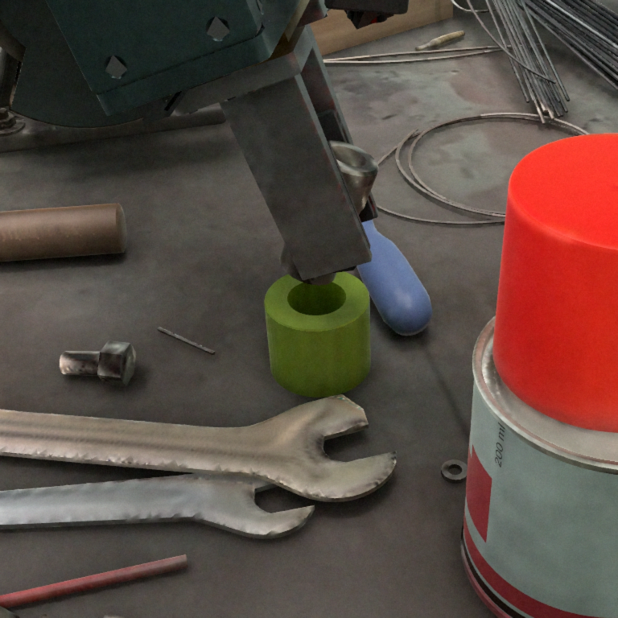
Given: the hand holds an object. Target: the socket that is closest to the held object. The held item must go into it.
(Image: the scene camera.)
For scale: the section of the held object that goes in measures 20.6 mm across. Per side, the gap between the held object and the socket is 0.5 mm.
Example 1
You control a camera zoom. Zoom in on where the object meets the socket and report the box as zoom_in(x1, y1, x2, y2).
zoom_in(160, 110, 450, 400)
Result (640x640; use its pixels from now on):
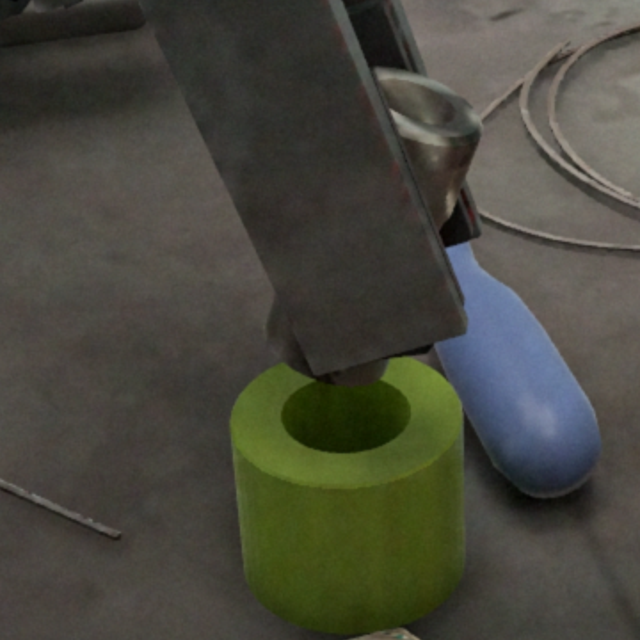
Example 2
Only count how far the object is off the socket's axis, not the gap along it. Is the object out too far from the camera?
No
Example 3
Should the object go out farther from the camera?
Yes
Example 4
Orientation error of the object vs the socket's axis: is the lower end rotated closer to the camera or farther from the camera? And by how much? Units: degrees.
closer, 1.9 degrees
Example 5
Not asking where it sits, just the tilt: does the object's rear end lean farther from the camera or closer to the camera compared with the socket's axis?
farther
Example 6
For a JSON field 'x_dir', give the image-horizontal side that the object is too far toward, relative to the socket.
left
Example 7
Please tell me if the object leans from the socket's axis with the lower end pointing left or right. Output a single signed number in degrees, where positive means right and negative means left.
-20.6
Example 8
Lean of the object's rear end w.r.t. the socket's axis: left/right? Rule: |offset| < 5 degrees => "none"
right
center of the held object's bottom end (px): [325, 347]
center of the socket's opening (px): [346, 413]
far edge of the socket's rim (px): [343, 375]
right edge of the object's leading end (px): [387, 363]
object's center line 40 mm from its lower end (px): [408, 126]
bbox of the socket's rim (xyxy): [281, 375, 410, 453]
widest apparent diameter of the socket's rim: 130 px
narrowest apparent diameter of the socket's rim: 77 px
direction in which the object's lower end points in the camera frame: [-0.30, 0.78, 0.54]
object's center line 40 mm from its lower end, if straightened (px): [311, 120]
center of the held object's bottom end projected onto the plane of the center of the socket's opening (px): [331, 448]
